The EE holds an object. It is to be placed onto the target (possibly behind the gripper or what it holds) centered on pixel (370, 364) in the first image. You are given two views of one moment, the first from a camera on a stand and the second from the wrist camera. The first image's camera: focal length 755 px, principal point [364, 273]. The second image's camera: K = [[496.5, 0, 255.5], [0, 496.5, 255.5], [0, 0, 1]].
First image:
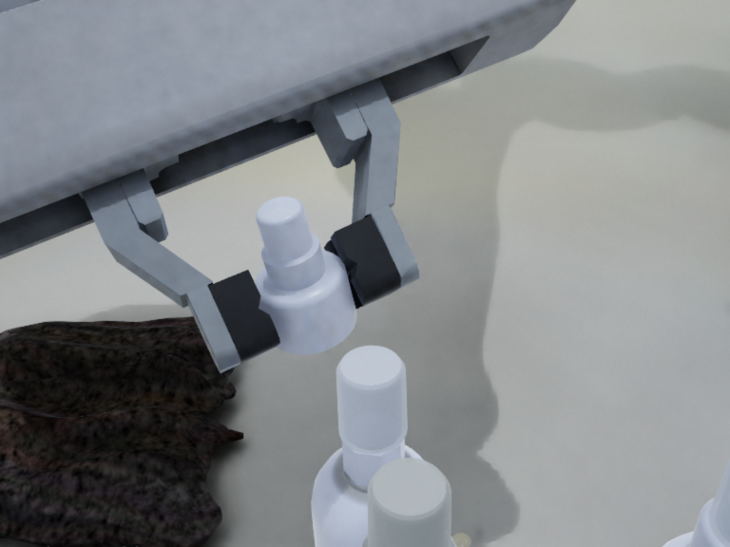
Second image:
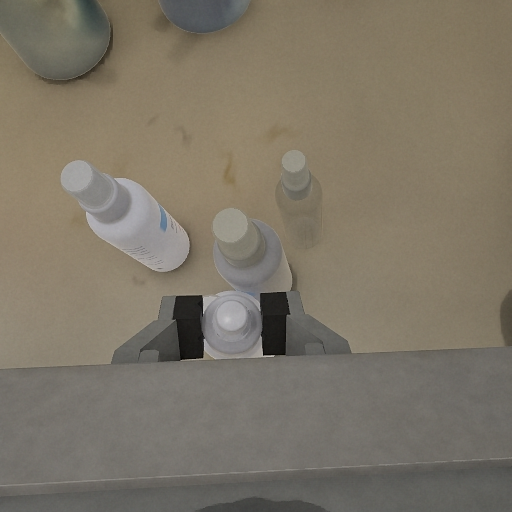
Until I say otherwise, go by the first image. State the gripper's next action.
Swing the object's back end 8 degrees right and 5 degrees to the far side, pivoting on its leading end. Move the object 14 mm right and 3 mm to the near side. Then slide it straight on.
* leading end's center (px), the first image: [312, 322]
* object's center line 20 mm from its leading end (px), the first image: [293, 258]
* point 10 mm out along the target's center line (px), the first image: [369, 332]
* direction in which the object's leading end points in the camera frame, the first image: [0.17, 0.76, 0.63]
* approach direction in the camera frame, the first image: [0.03, 0.83, 0.55]
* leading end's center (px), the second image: [232, 328]
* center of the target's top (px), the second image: [209, 314]
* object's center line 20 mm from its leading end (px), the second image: [232, 321]
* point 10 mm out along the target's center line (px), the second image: [204, 311]
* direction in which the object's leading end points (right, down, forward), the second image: [-0.04, 0.27, 0.96]
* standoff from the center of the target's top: 12 mm
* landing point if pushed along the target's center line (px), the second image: [237, 331]
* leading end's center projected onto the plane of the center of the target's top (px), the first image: [316, 361]
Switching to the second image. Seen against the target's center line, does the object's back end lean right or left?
right
